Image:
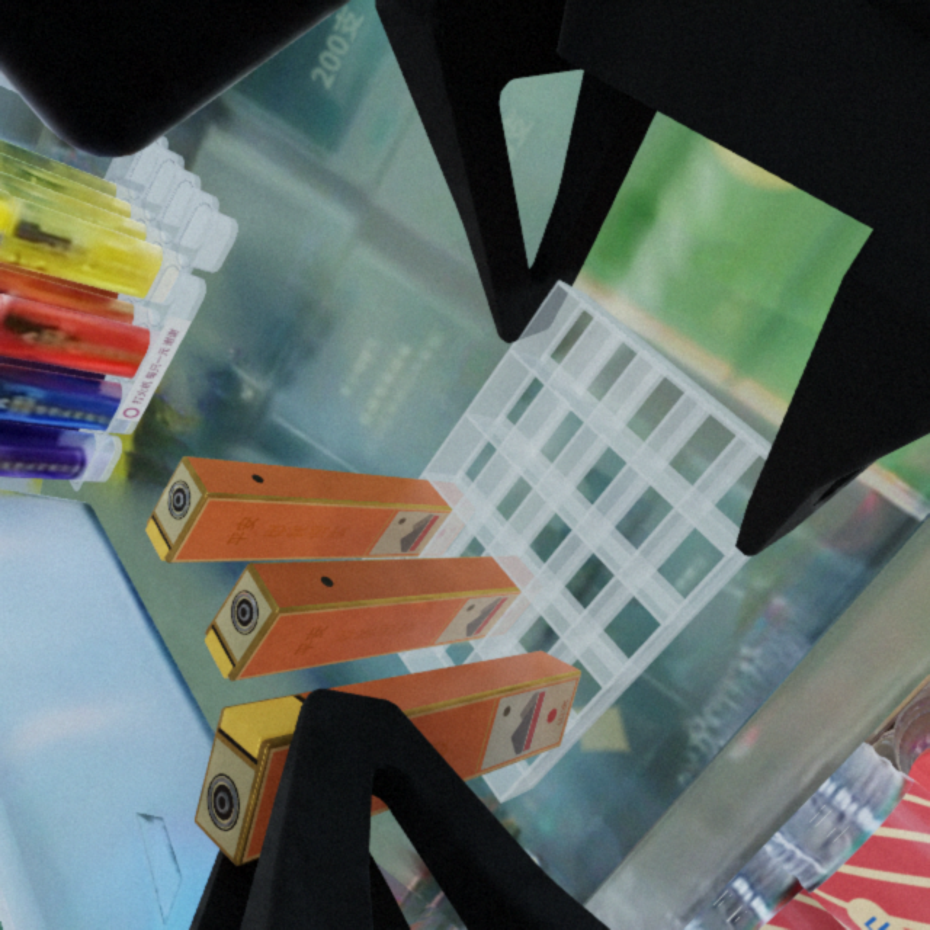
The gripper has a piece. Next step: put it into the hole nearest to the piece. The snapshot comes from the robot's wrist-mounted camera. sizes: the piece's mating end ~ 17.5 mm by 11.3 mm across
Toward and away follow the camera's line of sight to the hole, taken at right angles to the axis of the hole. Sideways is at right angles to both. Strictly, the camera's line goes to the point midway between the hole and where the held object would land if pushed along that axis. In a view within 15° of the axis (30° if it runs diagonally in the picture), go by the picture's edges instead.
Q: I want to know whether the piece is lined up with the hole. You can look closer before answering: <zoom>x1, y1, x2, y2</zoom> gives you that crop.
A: <zoom>360, 590, 640, 870</zoom>
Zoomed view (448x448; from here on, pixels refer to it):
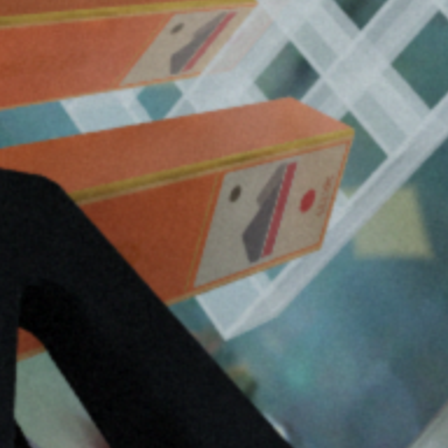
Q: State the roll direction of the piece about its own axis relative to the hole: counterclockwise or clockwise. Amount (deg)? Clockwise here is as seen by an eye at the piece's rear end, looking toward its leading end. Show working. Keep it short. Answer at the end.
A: Across its leading end, its midline runs from [288, 231] to [323, 111]
Matched to the hole, that would run from [268, 213] to [344, 128]
So it's rolled about 25° counterclockwise
Answer: counterclockwise, 25 deg
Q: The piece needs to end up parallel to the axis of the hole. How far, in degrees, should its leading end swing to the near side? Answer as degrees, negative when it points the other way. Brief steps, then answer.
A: Leading end at [305, 171]
30 mm back along its center line: [167, 209]
If it were straight, that would be at [171, 213]
The difference has a component of 2.7 px to the far side
At about 6.77 px/mm, that's 2.7 / 6.77 = 0.4 mm
Its rear end leans asin(0.4 / 30) = 1° that way, so its leading end points to the near side
Answer: -1
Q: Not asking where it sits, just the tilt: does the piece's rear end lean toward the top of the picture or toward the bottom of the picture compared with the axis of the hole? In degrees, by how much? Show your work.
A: Leading end at [305, 171]
30 mm back along its center line: [167, 209]
If it were straight, that would be at [171, 213]
The difference has a component of 5.6 px toward the top of the picture
At about 9.07 px/mm, that's 5.6 / 9.07 = 0.6 mm
Its rear end leans asin(0.6 / 30) = 1° that way, so its leading end points toward the bottom of the picture
Answer: up, 1 deg
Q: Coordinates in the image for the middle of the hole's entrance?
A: [314, 163]
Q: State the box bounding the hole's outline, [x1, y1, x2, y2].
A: [246, 81, 388, 246]
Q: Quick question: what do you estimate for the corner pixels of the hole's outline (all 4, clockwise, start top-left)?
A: [324, 81], [388, 156], [304, 246], [246, 169]
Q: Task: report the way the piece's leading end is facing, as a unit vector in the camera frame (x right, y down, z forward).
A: [0.62, 0.09, 0.78]
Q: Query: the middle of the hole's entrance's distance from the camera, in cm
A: 17.5 cm
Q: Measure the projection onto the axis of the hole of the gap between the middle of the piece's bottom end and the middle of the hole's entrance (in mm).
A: 2.4 mm
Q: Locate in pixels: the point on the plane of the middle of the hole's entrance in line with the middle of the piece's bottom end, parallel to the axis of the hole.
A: [314, 169]
